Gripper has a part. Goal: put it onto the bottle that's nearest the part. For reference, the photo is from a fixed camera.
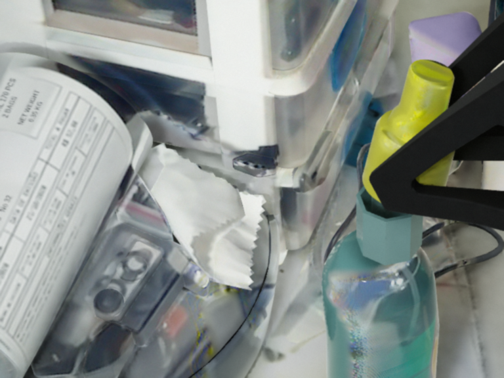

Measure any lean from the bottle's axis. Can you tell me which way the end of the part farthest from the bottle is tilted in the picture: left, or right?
Right

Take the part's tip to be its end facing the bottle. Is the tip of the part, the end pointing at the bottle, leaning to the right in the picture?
No

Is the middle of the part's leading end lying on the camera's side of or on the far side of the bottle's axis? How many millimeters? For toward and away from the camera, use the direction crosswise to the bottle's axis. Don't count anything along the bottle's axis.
1.7 mm to the far side

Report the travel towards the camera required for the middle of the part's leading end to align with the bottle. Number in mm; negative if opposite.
1.7

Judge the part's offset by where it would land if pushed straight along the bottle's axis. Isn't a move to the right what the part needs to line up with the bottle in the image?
No

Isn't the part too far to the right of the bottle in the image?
Yes

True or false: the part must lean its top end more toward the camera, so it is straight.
True

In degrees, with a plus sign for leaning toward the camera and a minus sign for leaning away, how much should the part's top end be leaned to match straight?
+8°

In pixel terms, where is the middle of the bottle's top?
[389, 197]

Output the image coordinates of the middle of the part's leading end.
[402, 187]

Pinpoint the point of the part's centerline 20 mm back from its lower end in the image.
[414, 141]

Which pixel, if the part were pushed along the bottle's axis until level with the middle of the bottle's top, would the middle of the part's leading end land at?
[402, 194]
